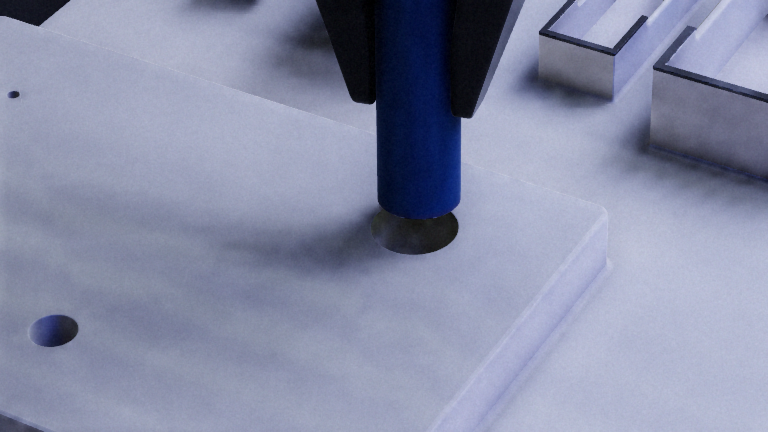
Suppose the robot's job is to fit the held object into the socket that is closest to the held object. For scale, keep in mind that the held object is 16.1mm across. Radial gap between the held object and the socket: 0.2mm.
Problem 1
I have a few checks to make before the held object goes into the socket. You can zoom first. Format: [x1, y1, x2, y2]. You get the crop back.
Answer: [240, 0, 570, 330]
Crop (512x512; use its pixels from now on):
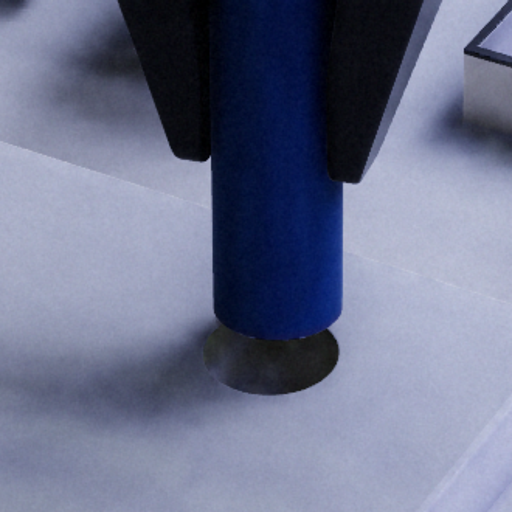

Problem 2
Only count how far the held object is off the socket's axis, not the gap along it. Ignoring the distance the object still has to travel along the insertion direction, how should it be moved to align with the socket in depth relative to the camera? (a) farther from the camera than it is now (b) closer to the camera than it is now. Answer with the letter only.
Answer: b

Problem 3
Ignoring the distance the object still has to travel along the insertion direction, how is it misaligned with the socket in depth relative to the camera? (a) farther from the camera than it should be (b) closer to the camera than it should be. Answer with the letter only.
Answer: a

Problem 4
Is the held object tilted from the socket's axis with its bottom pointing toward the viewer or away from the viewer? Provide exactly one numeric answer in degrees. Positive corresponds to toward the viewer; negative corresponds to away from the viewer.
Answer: 6

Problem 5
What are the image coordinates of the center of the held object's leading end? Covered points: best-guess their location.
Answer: [277, 309]

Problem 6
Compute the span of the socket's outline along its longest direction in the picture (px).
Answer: 133 px

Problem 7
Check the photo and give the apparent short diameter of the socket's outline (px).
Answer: 82 px

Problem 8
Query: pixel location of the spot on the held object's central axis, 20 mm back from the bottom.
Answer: [277, 168]

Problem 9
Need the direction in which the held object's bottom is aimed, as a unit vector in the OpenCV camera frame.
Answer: [0.01, 0.85, 0.52]

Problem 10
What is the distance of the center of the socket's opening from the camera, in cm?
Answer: 47.8 cm

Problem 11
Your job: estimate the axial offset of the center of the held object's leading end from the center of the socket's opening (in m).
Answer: 0.004 m

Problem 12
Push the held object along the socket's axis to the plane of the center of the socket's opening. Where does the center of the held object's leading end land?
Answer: [278, 337]
